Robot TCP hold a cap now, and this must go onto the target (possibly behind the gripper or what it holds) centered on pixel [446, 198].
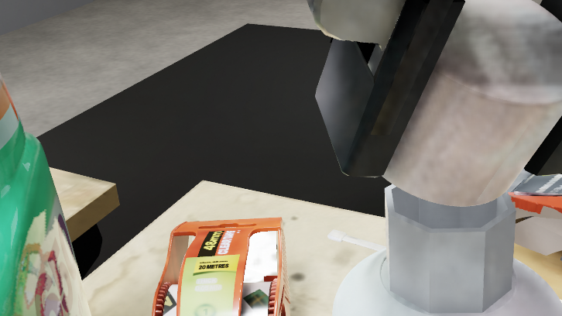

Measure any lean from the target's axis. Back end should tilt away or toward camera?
away

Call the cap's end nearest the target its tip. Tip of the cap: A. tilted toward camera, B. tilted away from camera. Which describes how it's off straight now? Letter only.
B

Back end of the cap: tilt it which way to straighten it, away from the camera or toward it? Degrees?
Away from the camera, 18°

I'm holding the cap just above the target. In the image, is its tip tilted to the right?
No

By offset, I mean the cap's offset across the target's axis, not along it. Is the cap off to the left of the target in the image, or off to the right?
It's off to the left.

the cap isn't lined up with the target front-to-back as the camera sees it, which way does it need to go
back, away from the camera
